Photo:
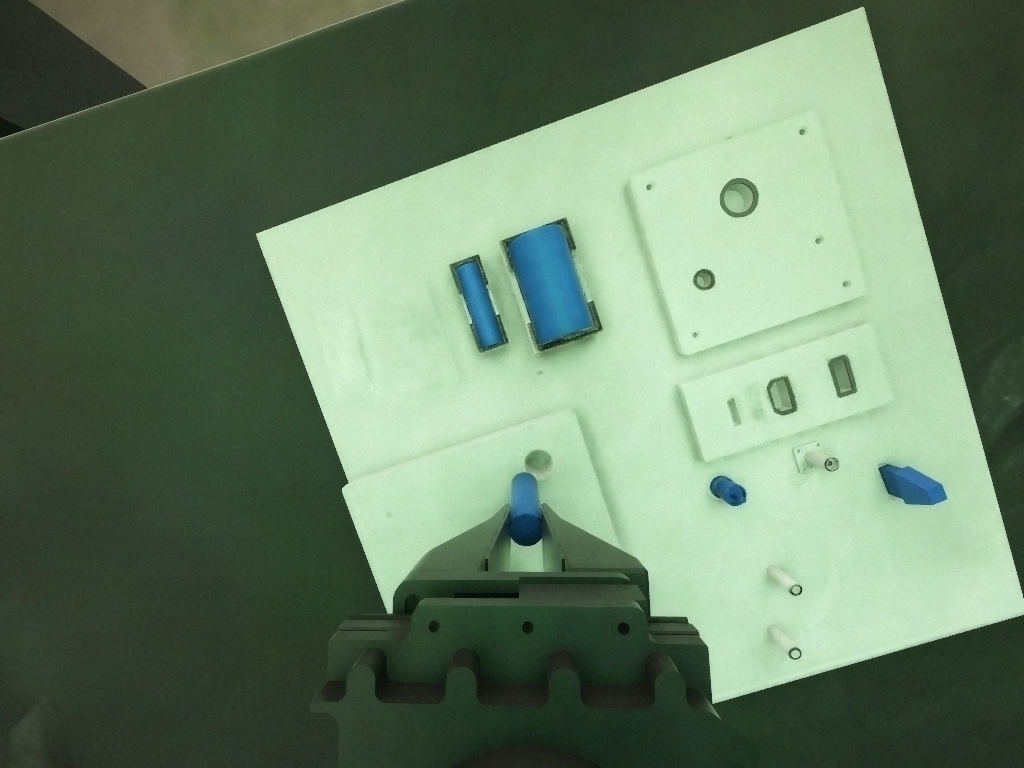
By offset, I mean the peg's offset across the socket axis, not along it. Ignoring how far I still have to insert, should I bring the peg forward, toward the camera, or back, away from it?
I should bring it forward.
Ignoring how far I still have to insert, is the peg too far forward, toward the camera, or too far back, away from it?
It's too far back.
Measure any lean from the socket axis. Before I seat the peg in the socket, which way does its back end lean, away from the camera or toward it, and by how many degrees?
Away from the camera, by 3 degrees.
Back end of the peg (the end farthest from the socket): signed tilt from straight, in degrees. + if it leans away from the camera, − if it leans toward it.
3°
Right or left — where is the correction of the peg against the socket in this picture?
Right
